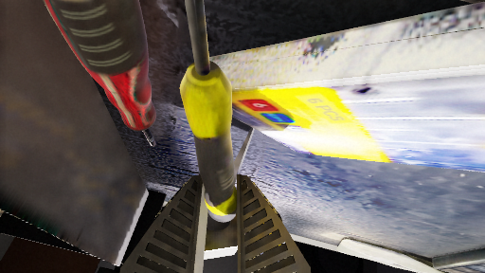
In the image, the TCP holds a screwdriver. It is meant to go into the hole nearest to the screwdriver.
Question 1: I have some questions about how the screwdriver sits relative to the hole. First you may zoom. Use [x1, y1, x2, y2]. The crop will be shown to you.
[160, 140, 260, 240]
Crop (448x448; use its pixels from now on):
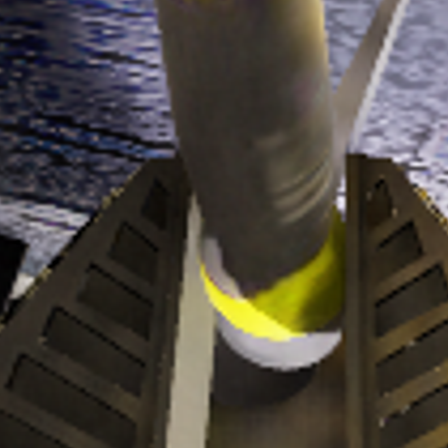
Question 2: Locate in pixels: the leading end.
x=281, y=306
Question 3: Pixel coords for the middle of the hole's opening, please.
x=247, y=330
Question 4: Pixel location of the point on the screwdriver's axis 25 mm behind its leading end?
x=271, y=227
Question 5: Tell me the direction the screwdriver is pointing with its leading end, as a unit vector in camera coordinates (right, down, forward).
[-0.02, 0.52, 0.86]
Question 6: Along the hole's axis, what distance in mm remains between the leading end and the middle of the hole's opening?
Unclear from nearly end-on: about 0 to 14 mm. A look from the side would settle it.
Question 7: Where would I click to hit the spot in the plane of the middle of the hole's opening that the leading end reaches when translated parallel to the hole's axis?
x=281, y=309
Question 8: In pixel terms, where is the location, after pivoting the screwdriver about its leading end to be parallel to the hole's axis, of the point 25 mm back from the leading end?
x=295, y=234
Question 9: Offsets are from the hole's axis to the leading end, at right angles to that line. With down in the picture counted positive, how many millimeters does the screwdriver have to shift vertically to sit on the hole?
2.4 mm
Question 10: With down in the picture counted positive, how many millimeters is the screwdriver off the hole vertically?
-2.4 mm
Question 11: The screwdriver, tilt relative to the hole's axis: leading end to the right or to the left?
right
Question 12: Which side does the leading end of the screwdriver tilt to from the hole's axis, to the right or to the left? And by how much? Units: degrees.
5 degrees right
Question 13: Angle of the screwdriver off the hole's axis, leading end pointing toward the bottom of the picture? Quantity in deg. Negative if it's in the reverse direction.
+1
